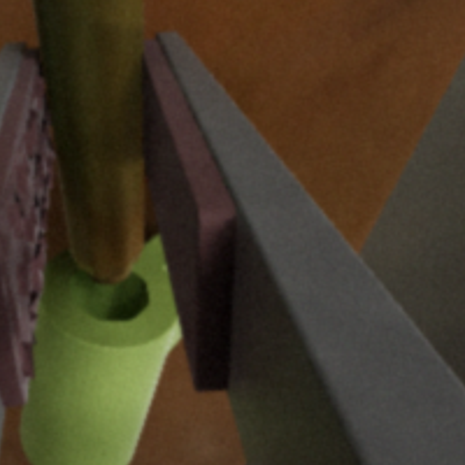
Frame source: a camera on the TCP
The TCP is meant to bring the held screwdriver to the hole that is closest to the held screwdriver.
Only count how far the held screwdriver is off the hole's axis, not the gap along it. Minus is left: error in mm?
-1.1 mm
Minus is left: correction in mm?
1.1 mm
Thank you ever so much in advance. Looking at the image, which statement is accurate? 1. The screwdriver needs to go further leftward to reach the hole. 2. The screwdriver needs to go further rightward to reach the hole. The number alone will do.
2
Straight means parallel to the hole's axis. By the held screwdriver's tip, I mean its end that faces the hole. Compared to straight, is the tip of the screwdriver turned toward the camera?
No
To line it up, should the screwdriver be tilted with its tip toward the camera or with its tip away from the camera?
Tilt it 10° with its tip toward the camera.
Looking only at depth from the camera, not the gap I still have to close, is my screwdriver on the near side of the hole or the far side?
It's on the far side.
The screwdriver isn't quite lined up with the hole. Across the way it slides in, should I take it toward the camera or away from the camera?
toward
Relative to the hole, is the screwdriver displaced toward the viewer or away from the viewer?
Away from the viewer
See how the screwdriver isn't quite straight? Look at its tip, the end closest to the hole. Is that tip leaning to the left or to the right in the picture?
Right
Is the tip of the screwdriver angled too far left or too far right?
Too far right
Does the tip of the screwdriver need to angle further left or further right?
Further left
